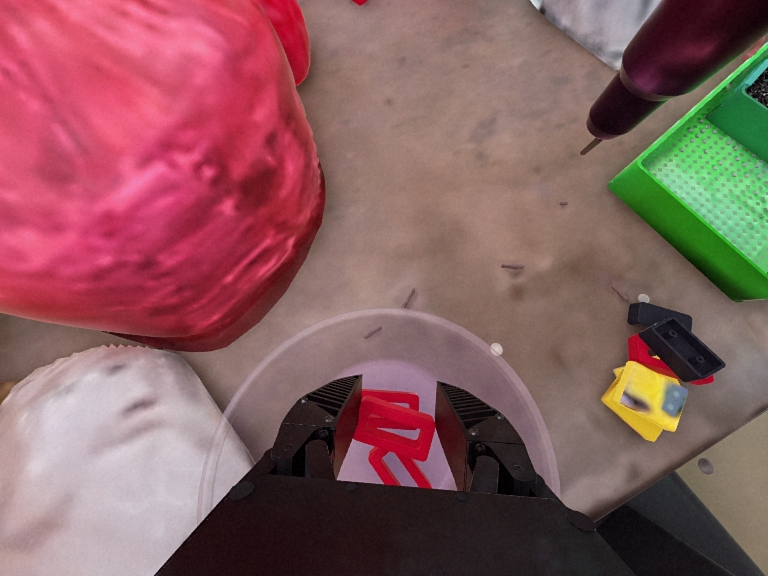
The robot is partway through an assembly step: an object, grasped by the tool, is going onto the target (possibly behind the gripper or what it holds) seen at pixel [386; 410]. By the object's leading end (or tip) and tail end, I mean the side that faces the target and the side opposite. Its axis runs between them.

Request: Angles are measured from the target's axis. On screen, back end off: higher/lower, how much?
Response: Lower, 7°

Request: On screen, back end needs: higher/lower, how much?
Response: Higher, 7°

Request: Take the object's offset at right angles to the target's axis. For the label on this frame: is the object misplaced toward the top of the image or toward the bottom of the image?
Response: Bottom

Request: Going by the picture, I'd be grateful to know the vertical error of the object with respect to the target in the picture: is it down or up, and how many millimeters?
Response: Down, 2.6 mm

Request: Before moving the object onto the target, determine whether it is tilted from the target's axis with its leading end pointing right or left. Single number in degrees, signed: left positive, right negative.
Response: -2

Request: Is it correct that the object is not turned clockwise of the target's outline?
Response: No

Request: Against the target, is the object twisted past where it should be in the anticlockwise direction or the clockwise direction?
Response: clockwise

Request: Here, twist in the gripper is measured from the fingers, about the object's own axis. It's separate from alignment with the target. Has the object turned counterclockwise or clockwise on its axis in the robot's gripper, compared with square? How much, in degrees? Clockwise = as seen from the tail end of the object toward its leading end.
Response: 12° clockwise

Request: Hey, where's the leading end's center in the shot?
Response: (393, 423)

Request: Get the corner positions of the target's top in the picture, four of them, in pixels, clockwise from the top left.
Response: (355, 390), (419, 394), (418, 431), (352, 426)

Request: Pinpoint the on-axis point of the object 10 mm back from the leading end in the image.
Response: (393, 430)

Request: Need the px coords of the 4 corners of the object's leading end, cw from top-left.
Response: (364, 393), (434, 415), (424, 454), (353, 431)

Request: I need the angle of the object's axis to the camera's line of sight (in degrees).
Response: 22

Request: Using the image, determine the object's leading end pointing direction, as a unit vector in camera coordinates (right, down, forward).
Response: [0.04, 0.07, 1.00]

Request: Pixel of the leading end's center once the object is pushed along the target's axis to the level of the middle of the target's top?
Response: (392, 414)

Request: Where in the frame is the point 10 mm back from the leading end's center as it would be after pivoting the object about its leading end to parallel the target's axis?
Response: (394, 428)

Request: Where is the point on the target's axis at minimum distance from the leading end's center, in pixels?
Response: (386, 419)
